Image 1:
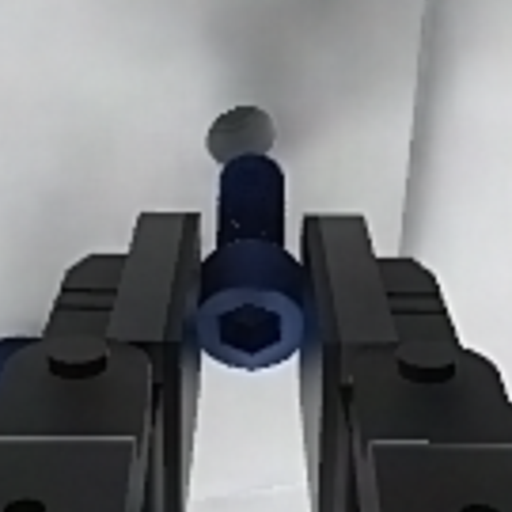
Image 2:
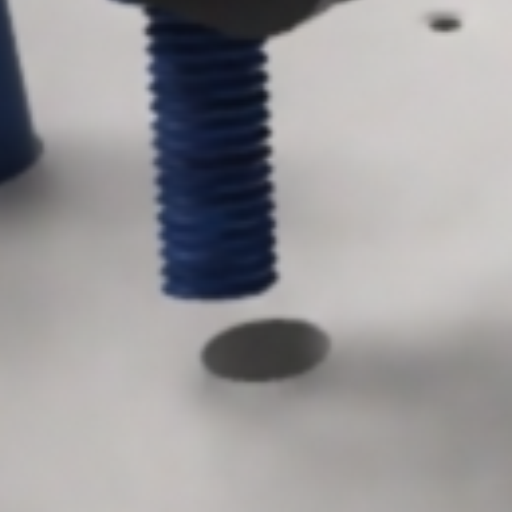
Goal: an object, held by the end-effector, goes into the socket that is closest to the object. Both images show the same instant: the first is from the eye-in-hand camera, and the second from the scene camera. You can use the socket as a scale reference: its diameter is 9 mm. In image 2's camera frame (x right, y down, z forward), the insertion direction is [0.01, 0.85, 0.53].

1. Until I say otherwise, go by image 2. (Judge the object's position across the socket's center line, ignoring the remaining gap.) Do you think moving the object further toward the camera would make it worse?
No
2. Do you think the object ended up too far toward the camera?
No
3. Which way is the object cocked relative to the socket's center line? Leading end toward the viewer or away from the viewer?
Toward
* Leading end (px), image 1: [251, 177]
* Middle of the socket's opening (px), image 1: [241, 137]
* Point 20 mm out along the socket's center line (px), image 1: [278, 235]
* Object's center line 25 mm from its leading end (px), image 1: [250, 309]
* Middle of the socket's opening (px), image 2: [266, 348]
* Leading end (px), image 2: [220, 287]
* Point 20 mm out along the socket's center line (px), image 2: [229, 89]
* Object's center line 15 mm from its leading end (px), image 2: [208, 76]
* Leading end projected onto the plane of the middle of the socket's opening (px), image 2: [229, 348]
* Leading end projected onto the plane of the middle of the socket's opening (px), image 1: [242, 153]
